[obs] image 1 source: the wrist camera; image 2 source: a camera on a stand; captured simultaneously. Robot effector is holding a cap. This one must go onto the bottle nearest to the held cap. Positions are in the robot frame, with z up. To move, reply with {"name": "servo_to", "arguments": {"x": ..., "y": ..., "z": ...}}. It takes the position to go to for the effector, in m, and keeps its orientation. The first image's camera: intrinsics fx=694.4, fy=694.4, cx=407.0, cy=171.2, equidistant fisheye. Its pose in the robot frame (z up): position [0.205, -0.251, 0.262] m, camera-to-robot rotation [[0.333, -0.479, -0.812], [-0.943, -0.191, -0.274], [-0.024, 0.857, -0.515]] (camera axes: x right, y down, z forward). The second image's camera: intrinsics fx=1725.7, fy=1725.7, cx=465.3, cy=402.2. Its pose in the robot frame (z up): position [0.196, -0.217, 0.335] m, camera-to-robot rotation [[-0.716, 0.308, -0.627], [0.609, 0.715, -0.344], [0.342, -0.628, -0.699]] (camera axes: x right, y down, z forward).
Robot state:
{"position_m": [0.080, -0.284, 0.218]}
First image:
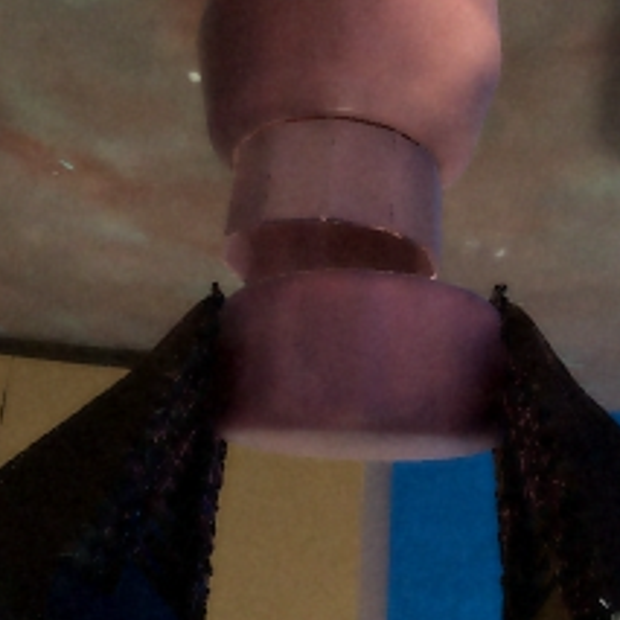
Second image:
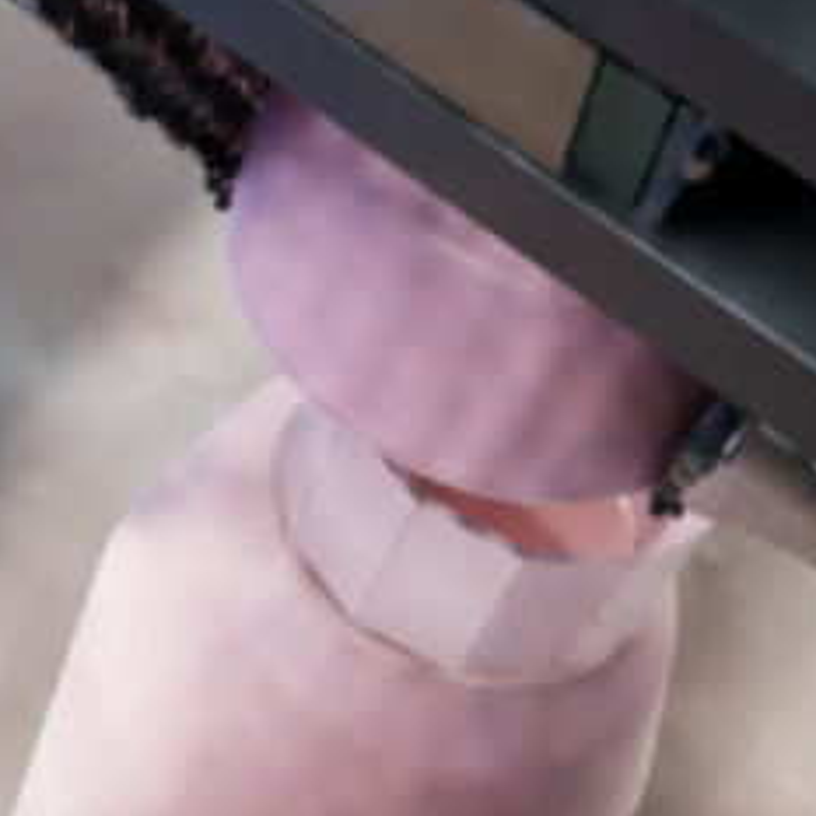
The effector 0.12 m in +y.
{"name": "servo_to", "arguments": {"x": 0.080, "y": -0.164, "z": 0.218}}
